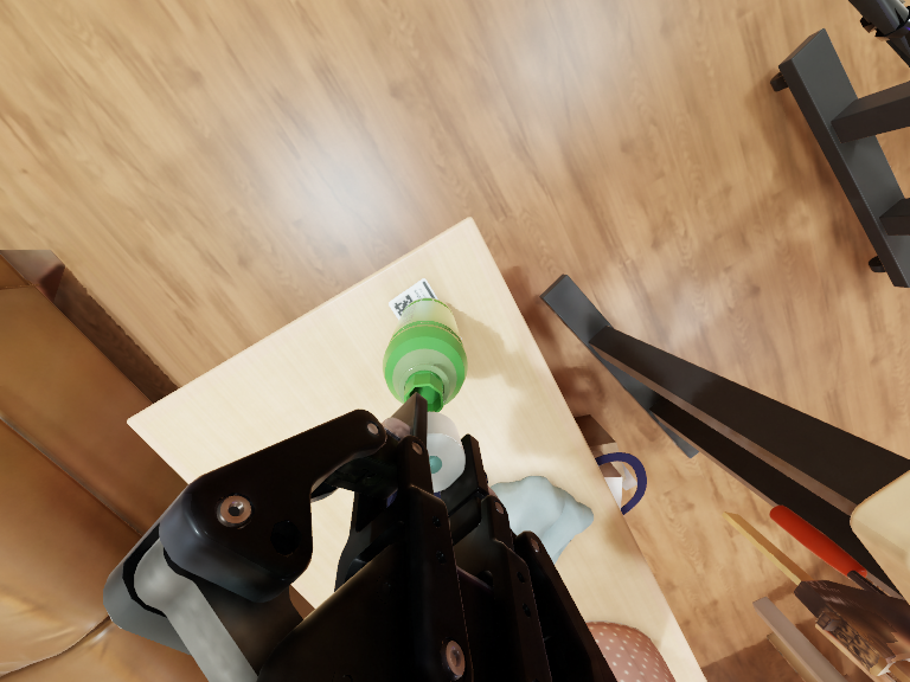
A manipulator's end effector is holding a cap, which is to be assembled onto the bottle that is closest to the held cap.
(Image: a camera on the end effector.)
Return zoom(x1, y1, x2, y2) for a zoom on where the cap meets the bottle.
zoom(390, 370, 530, 510)
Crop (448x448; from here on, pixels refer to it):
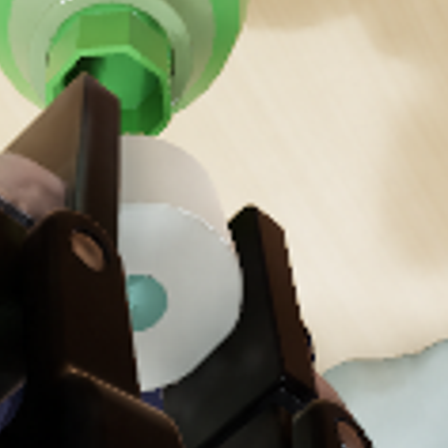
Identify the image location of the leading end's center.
[123, 219]
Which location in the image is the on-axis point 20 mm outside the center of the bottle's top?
[106, 158]
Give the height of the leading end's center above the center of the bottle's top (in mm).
35.3
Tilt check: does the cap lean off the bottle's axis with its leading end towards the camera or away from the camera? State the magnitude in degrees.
1° away
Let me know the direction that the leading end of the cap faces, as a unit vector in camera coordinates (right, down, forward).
[-0.15, -0.26, 0.95]
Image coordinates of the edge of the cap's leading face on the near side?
[126, 131]
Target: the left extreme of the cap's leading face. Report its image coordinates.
[24, 223]
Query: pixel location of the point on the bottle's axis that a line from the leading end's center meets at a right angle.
[103, 209]
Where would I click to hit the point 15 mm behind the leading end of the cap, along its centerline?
[131, 278]
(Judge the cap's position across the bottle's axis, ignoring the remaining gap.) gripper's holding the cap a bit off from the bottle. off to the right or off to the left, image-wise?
to the right
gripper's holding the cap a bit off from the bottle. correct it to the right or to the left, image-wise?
to the left
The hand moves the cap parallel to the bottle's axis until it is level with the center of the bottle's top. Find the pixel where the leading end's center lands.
[125, 112]
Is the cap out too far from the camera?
Yes
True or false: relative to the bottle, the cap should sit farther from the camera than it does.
False
